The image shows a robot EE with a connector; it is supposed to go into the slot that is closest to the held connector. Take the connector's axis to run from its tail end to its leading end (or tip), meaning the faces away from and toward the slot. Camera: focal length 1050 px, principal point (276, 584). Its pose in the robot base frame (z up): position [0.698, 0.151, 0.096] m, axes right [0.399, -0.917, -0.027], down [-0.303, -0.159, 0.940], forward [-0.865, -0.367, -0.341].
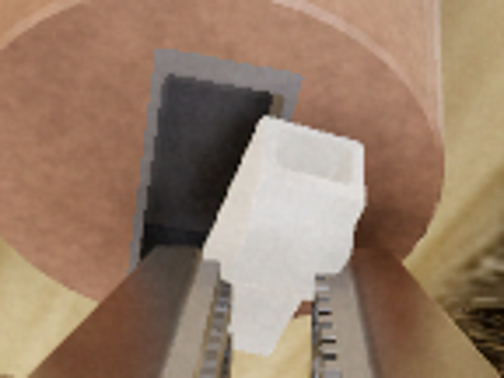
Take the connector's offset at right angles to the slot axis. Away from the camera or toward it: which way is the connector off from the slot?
away

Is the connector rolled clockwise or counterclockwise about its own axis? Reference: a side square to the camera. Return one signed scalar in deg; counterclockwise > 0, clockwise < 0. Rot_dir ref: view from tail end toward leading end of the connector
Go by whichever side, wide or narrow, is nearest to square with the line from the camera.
-18

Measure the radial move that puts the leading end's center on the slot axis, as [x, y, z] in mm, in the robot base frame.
[0.6, 7.0, 0.0]

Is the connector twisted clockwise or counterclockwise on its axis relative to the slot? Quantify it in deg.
7° clockwise

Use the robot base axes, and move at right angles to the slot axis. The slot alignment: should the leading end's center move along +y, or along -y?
+y

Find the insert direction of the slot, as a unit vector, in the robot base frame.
[0.00, 0.00, -1.00]

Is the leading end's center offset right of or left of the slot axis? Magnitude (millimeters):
6.4 mm right

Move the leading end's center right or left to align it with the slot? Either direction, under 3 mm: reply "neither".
Left
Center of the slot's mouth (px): (203, 192)
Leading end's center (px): (266, 221)
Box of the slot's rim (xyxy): [137, 73, 286, 284]
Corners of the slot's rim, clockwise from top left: (164, 73), (286, 95), (233, 284), (137, 269)
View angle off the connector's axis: 50°
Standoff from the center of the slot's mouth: 0.6 mm
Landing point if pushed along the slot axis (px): (266, 217)
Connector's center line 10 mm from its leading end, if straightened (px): (263, 306)
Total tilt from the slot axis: 1°
